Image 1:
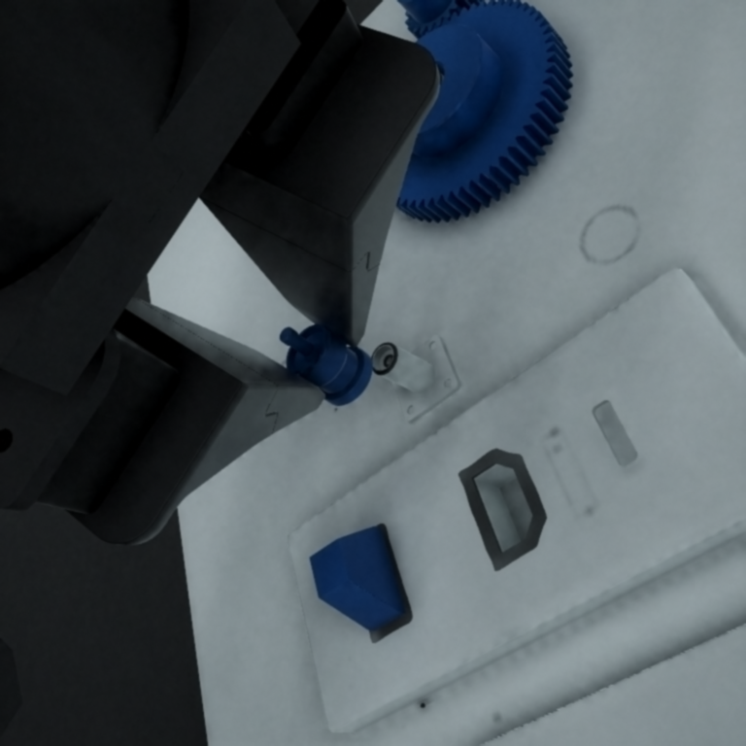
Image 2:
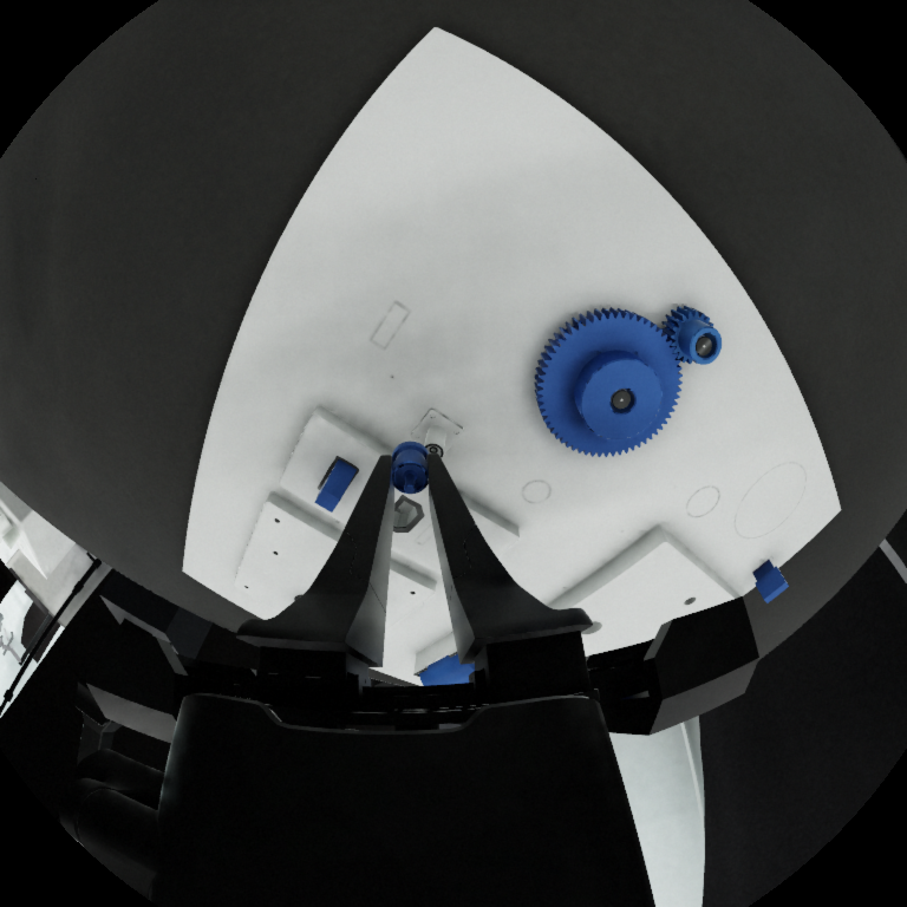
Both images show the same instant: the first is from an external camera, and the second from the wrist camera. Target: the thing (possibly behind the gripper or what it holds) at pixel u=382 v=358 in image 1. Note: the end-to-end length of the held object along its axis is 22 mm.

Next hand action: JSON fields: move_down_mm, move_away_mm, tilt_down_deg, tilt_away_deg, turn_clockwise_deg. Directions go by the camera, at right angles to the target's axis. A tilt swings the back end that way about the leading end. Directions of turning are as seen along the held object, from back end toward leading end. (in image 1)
{"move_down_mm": -8.0, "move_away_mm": -1.3, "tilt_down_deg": 8, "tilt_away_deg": -4, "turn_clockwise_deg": 0}
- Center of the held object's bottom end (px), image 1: x=349, y=379
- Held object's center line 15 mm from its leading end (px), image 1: x=307, y=349
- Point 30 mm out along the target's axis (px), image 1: x=293, y=313
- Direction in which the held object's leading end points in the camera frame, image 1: [0.62, 0.46, 0.64]
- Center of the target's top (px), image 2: x=432, y=453
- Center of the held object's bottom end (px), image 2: x=410, y=457
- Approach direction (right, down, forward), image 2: [0.06, -0.53, 0.84]
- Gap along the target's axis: 5.6 mm
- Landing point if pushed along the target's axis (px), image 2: x=413, y=450
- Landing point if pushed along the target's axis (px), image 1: x=365, y=386

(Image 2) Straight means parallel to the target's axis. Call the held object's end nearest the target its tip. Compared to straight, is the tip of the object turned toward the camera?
No

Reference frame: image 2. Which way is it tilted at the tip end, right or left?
left

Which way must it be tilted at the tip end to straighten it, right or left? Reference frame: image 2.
right
